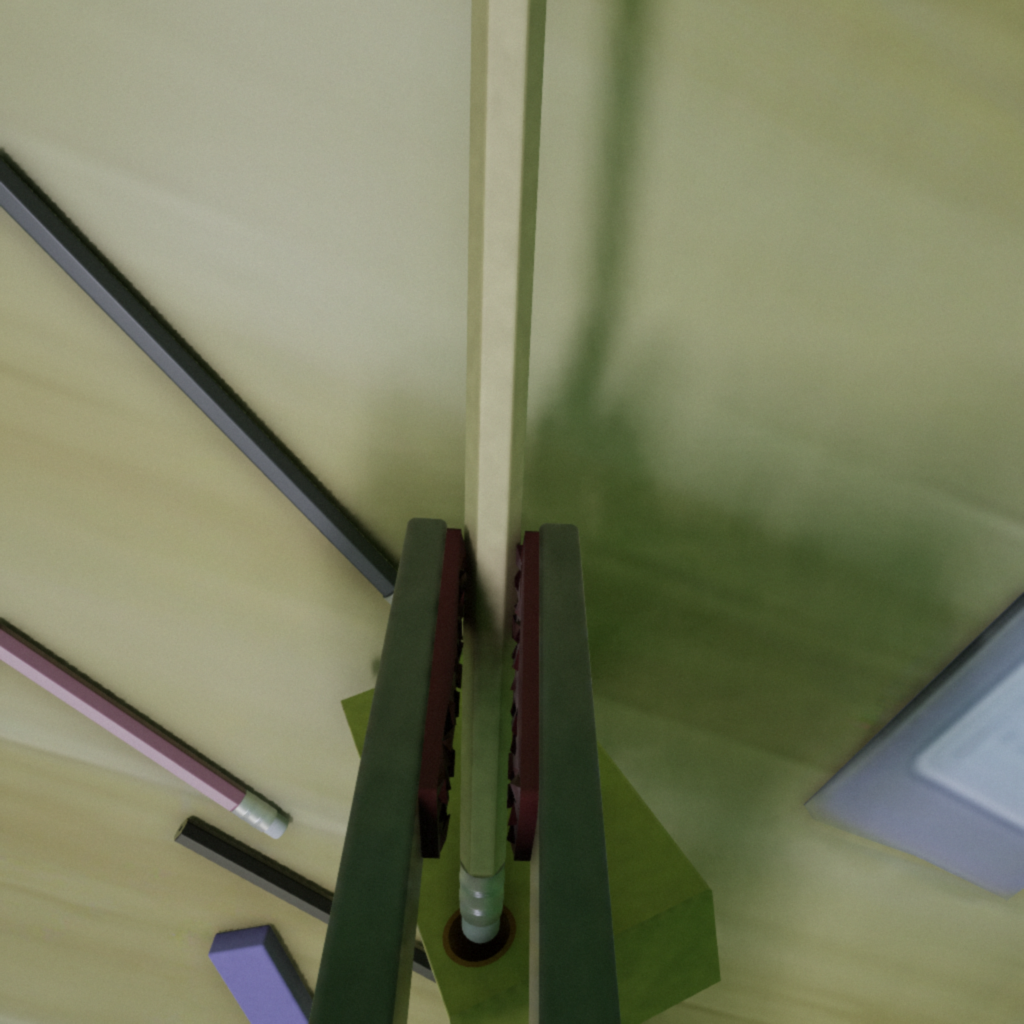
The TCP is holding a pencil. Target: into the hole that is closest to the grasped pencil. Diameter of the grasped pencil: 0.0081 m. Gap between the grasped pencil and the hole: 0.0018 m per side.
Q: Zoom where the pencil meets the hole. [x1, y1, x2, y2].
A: [350, 794, 580, 1024]
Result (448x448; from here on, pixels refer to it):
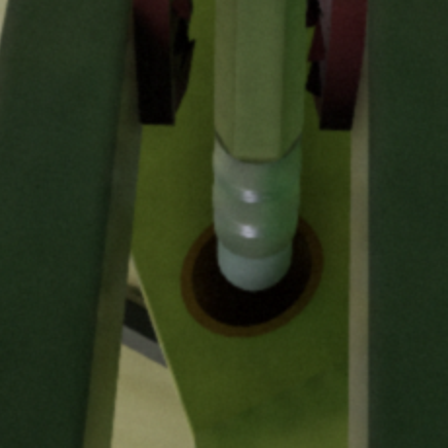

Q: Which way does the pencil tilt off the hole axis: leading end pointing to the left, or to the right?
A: left

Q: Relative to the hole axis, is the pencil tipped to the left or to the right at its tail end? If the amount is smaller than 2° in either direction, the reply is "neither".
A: right
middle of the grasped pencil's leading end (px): (254, 261)
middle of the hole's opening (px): (251, 269)
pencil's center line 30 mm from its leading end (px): (261, 29)
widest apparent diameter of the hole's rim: 127 px
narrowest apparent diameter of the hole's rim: 105 px
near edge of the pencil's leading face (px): (263, 294)
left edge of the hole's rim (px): (192, 291)
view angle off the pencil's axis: 37°
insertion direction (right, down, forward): [0.17, 0.88, 0.44]

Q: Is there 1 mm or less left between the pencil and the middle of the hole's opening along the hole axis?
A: yes
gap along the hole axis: 0.7 mm
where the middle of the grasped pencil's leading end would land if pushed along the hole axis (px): (255, 266)
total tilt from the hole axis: 12°
